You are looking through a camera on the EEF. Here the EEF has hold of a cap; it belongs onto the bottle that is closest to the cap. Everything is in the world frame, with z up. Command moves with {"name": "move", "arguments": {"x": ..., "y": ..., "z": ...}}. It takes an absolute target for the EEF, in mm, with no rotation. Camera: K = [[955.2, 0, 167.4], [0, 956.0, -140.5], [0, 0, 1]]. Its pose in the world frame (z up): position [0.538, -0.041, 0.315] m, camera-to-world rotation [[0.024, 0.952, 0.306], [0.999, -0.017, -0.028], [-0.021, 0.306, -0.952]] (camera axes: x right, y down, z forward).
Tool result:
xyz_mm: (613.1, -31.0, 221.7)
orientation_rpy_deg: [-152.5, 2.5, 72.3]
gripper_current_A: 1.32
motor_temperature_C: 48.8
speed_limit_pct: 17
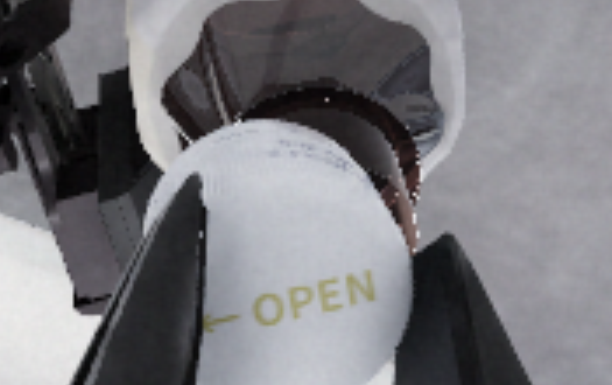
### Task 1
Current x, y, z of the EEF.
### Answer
(613.1, -31.0, 221.7)

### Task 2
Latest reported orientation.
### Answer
[-152.5, 2.5, 72.3]

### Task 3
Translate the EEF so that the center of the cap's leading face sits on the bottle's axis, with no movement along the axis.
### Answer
{"name": "move", "arguments": {"x": 620.1, "y": -21.4, "z": 221.7}}

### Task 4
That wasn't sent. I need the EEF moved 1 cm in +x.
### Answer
{"name": "move", "arguments": {"x": 623.1, "y": -31.0, "z": 221.7}}
